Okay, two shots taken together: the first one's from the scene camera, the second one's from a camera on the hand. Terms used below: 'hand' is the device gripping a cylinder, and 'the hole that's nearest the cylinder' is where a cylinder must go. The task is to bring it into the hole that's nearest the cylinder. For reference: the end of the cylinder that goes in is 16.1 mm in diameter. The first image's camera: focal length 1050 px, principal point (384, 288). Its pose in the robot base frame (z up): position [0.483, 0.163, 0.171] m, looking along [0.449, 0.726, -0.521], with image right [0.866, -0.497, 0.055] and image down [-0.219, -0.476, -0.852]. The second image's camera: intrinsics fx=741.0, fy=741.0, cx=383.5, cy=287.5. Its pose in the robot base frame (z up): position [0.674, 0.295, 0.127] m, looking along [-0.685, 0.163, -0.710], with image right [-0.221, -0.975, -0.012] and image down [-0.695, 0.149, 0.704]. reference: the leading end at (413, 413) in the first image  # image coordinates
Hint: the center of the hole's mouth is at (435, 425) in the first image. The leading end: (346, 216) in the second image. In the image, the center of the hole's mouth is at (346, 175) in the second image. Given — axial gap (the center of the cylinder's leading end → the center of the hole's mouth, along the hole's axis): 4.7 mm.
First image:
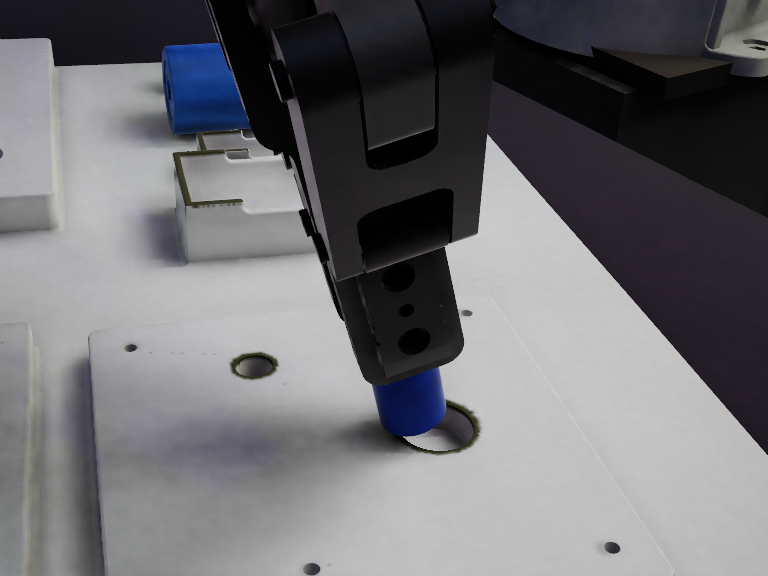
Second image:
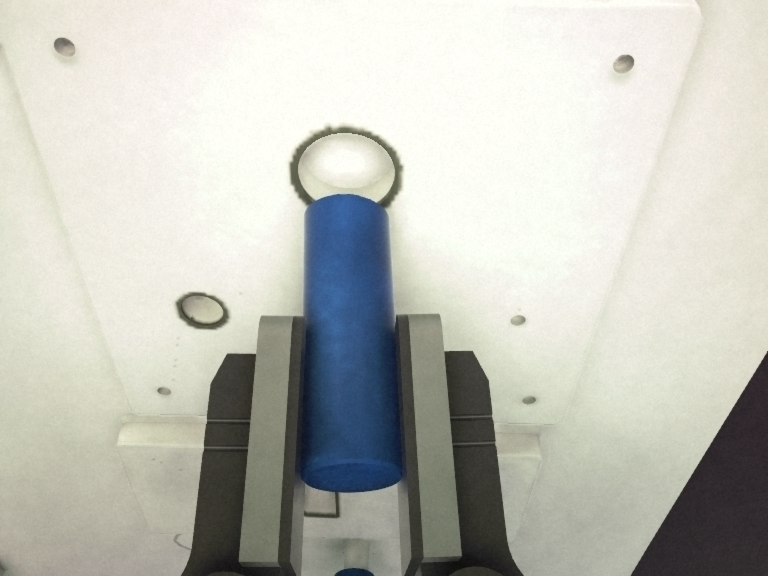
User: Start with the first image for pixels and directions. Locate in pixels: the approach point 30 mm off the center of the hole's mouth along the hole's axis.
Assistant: (446, 318)

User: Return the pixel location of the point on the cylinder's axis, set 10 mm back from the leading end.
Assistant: (406, 382)

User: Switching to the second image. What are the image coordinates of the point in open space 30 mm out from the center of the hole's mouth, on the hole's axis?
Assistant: (336, 291)

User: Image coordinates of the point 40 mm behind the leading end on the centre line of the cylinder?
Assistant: (350, 422)

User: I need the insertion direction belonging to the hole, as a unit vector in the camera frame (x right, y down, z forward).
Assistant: [0.01, -0.70, 0.71]

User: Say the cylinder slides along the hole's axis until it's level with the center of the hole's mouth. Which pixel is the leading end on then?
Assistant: (348, 201)

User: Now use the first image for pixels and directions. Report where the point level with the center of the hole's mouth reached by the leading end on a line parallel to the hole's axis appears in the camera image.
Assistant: (412, 429)

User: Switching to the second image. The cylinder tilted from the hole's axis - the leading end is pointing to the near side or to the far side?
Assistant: Near side

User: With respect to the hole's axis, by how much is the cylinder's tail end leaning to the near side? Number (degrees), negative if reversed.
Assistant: -14

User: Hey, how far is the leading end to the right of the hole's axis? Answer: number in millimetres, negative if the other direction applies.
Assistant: 0.7

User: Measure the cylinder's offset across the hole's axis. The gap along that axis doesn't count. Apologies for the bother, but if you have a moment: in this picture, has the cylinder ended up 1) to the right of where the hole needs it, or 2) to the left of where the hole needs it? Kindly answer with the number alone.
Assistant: 1

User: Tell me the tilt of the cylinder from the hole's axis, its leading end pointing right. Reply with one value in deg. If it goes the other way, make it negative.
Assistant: -4

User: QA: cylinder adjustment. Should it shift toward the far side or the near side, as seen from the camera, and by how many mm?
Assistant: Near side, 5.9 mm

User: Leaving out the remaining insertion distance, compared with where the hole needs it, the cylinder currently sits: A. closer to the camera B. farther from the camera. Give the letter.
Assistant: B

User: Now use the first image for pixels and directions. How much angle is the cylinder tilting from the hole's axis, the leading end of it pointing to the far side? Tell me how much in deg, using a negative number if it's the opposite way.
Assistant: 8

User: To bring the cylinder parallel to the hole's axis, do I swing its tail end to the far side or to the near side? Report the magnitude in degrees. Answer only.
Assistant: Far side, 8 degrees
